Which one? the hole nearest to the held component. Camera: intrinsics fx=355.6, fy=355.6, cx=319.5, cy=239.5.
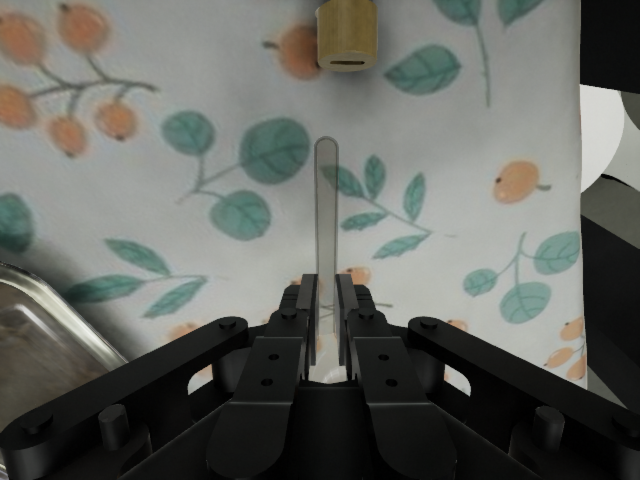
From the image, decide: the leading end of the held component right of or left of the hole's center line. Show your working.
Leading end at [326, 135], hole at [347, 62]
Gap along the axis ≈ 26.5 mm
Pushed straight in, it lands at [326, 65]
Its miss has a component of 21.2 px left
Scale that way ≈ 2.62 px/mm
Offset = 21.2 / 2.62 = 8.1 mm
Answer: left

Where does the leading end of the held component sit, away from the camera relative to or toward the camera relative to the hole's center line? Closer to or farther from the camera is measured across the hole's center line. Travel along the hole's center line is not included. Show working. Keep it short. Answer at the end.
Leading end at [326, 135], hole at [347, 62]
Gap along the axis ≈ 26.5 mm
Pushed straight in, it lands at [326, 65]
Its miss has a component of 1.7 px away from the camera
Scale that way ≈ 0.86 px/mm
Offset = 1.7 / 0.86 = 2.0 mm
Answer: away

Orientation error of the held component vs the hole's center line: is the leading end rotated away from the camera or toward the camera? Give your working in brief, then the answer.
If it were straight, the held component would be seen about 83° from end-on
It's seen about 88° from end-on
Its tail end leans 88 - 83 = 5° away from the camera, so its leading end points toward the camera
Answer: toward

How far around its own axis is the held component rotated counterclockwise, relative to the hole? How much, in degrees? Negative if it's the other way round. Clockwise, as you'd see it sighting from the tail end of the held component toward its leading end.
-14

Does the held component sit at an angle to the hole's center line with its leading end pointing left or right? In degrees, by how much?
right, 1°

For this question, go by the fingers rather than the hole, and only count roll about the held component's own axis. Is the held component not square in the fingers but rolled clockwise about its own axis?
yes

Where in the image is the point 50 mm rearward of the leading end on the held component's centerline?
[325, 256]

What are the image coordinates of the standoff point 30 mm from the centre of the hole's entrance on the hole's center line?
[346, 144]

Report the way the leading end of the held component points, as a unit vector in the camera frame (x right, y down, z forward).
[0.00, -0.97, -0.24]

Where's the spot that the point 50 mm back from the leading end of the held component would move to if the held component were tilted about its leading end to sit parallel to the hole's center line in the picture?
[326, 259]
